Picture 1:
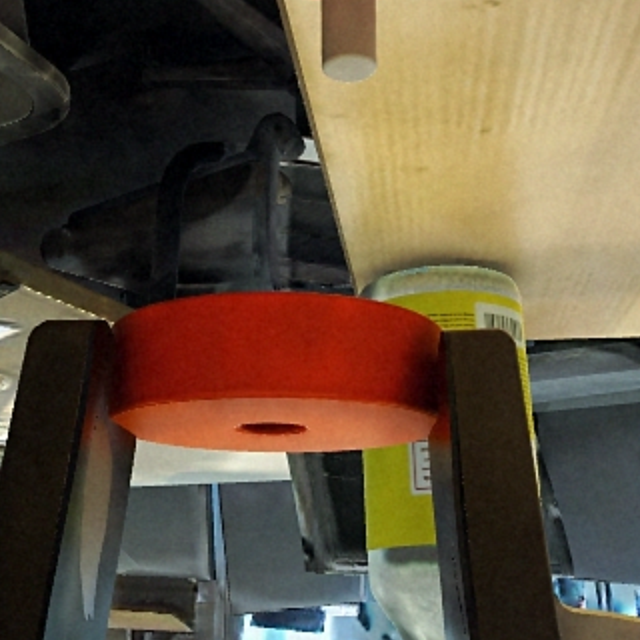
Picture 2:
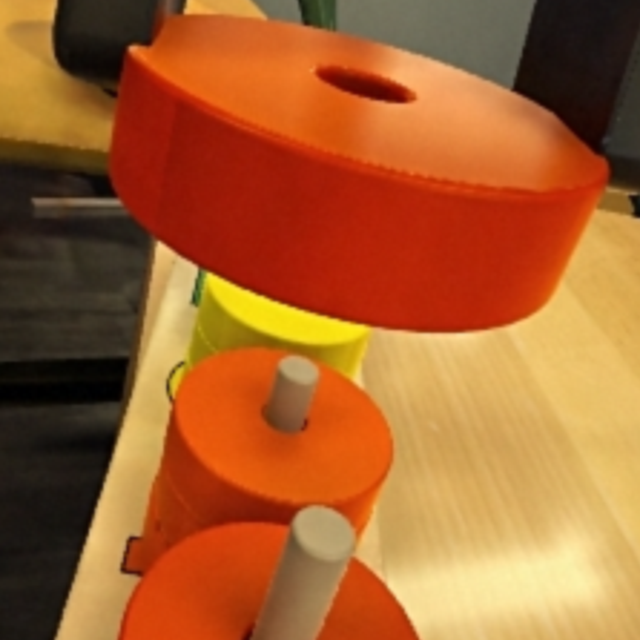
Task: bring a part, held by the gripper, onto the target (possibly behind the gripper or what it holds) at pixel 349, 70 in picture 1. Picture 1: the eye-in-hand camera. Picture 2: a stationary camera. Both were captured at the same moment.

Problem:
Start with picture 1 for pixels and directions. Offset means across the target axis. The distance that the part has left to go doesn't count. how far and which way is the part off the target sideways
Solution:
9 mm left
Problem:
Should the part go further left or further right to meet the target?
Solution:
right
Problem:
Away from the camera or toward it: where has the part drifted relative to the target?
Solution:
Toward it
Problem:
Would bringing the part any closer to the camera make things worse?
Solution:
Yes
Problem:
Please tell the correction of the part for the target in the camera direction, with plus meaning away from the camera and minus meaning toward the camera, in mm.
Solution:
+2 mm
